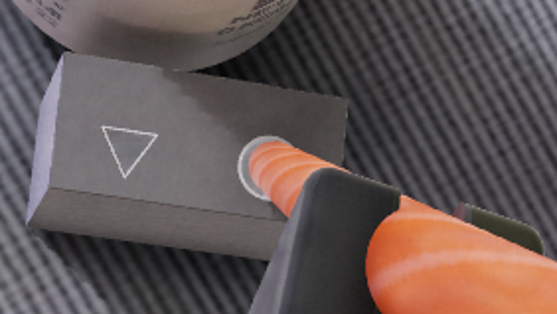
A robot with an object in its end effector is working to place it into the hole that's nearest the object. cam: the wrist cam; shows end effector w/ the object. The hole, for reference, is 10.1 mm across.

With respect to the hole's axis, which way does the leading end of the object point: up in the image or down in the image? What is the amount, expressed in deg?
Up, 14°

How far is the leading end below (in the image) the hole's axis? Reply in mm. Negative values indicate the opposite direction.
0.1
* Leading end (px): [273, 166]
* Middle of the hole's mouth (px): [270, 168]
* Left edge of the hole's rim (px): [241, 166]
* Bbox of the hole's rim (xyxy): [241, 138, 299, 197]
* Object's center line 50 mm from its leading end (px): [296, 182]
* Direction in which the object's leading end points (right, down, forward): [-0.09, -0.14, 0.99]
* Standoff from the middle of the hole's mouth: 2.0 mm
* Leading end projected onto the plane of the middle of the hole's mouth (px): [271, 168]
